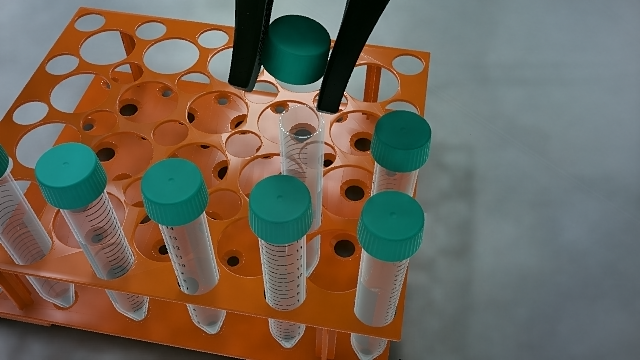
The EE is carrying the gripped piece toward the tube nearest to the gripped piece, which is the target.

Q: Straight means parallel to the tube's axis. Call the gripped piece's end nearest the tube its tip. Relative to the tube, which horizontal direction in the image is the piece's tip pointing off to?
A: Left
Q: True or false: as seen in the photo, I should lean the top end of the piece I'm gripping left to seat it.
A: True
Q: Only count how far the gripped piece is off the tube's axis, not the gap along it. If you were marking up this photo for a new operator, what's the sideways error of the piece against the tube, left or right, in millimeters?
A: Left, 2.5 mm
